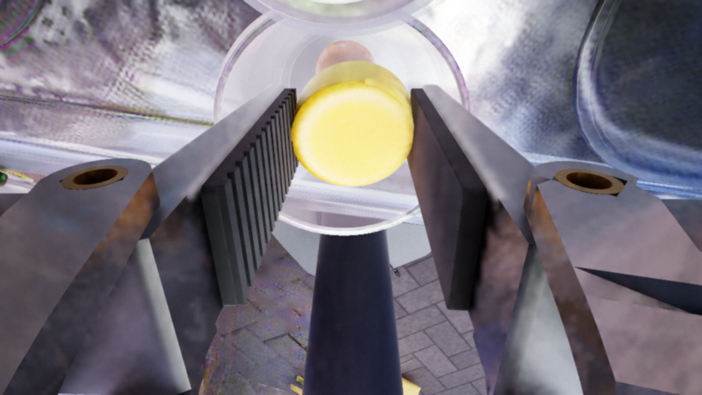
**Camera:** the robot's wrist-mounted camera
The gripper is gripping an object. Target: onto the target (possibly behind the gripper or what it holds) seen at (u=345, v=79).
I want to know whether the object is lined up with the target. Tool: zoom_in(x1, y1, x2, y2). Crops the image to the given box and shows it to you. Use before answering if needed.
zoom_in(210, 0, 440, 230)
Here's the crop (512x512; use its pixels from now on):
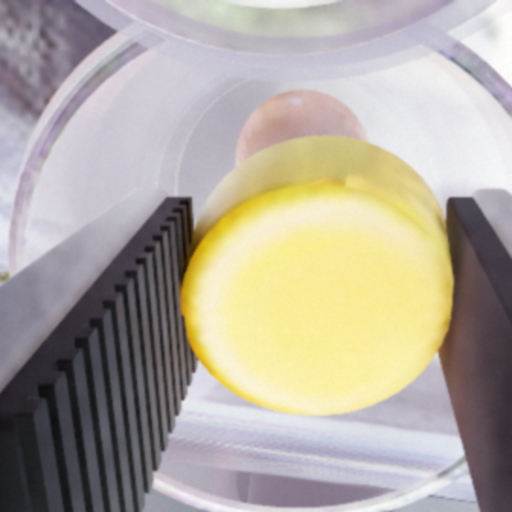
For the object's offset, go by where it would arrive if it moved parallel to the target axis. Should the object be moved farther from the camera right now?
Yes
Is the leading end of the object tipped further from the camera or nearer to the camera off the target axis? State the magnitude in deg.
7° nearer
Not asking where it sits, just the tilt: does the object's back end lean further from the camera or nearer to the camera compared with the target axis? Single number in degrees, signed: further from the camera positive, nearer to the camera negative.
7
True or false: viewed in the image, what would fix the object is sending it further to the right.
False
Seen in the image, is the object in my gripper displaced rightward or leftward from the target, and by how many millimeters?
Rightward, 2.9 mm
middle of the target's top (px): (301, 177)
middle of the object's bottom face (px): (318, 254)
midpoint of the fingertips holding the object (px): (319, 279)
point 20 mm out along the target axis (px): (299, 218)
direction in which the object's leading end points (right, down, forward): [0.01, -0.66, 0.75]
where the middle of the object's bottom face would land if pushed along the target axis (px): (319, 150)
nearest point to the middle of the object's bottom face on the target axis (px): (295, 286)
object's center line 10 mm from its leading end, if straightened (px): (318, 287)
